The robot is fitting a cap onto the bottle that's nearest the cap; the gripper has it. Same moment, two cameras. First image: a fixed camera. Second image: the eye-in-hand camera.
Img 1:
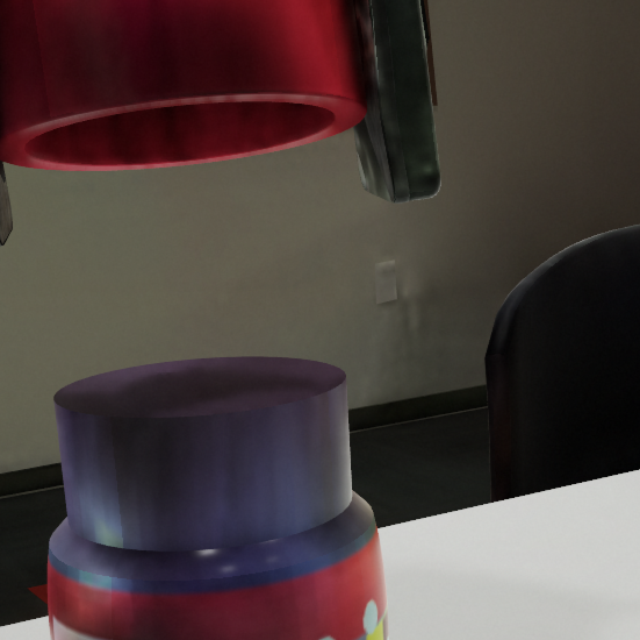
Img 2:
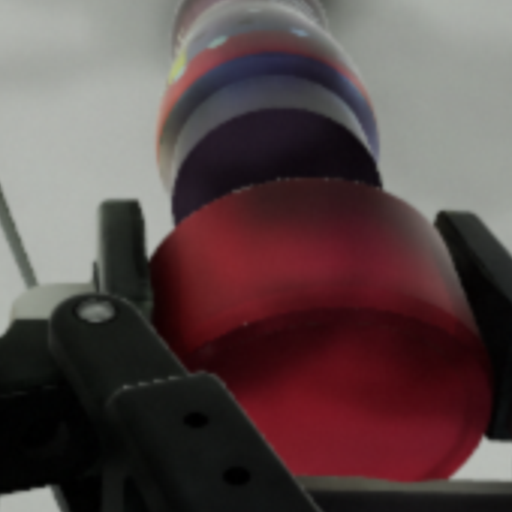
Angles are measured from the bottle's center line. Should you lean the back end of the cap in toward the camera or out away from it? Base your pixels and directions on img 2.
toward
